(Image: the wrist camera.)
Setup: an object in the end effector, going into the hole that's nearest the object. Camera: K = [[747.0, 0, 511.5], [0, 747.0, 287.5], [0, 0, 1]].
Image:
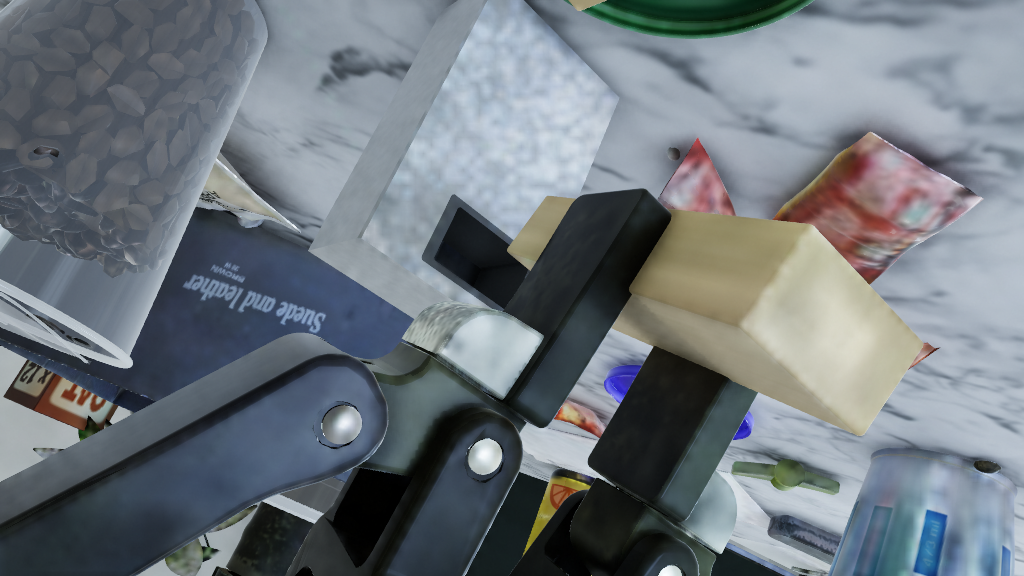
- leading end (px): (568, 258)
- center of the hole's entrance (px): (484, 260)
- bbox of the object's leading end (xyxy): [504, 194, 627, 319]
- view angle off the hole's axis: 36.2 degrees
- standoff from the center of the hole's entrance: 34 mm
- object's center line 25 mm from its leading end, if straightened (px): (659, 245)
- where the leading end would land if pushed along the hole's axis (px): (475, 271)
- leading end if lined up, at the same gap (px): (578, 245)
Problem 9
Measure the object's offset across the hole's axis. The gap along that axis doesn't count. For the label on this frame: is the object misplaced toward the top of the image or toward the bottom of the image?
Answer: Bottom
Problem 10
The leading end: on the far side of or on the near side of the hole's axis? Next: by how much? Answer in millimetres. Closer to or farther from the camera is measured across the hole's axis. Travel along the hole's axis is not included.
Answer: 3 mm to the near side
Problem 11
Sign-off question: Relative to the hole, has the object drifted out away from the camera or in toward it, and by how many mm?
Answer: In toward the camera, 3 mm
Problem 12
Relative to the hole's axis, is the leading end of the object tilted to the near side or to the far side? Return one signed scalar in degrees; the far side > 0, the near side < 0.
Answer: 18.5
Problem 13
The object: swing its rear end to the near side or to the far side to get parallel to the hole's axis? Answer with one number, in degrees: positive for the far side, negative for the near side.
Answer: 18.5
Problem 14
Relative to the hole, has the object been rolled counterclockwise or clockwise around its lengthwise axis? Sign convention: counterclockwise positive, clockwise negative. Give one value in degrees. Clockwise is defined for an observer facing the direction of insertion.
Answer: -4.2
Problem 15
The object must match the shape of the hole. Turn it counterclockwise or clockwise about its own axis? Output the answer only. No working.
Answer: counterclockwise
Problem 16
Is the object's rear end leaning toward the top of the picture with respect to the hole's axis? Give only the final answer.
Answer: no
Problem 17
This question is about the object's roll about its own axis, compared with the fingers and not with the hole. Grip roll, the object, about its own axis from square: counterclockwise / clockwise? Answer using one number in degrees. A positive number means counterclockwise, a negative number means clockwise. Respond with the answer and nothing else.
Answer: -0.2
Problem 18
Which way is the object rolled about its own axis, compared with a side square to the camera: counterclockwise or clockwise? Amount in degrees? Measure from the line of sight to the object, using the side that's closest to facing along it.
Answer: 22.2 degrees clockwise
